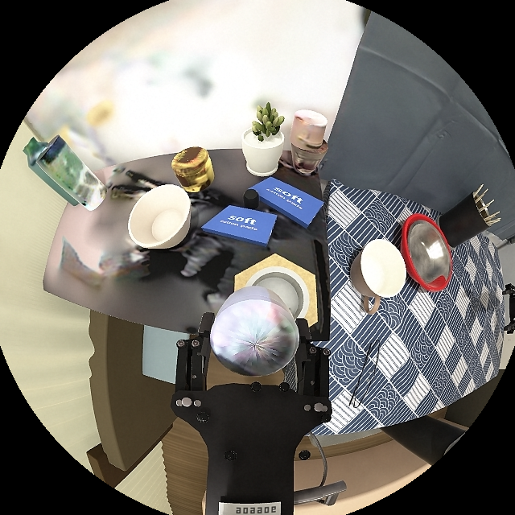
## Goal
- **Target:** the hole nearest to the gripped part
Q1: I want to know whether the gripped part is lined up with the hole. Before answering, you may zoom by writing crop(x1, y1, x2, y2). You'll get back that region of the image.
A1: crop(180, 260, 350, 430)
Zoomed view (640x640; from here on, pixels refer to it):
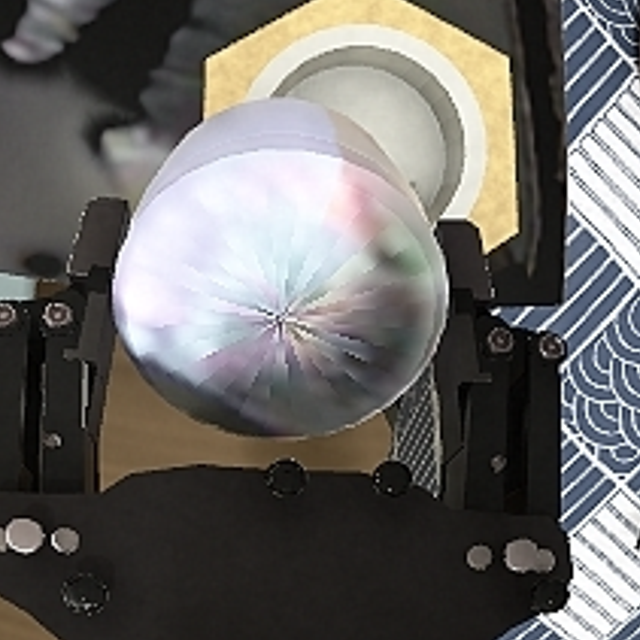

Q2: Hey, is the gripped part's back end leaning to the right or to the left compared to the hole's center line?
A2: Right

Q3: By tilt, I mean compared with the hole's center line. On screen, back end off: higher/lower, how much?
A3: Lower, 20°

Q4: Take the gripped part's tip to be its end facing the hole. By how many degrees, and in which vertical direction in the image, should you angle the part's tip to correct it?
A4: 20° down

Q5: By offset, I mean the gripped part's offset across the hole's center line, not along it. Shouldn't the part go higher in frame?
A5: Yes

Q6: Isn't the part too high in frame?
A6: No

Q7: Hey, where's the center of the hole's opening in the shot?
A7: [362, 148]

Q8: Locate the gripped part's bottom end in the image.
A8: [278, 220]

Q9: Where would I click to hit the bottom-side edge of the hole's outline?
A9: [363, 253]

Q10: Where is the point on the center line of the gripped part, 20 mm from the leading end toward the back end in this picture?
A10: [279, 252]

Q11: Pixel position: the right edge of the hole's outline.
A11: [465, 145]

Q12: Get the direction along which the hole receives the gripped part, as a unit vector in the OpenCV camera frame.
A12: [0.00, 0.31, 0.95]

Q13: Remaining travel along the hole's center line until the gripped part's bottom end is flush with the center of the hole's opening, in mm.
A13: Unclear when looking along the axis: about 34 to 56 mm. A look from the side would help.

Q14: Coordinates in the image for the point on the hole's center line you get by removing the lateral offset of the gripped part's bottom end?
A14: [376, 133]

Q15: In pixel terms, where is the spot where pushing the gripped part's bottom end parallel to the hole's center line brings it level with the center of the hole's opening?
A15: [281, 219]
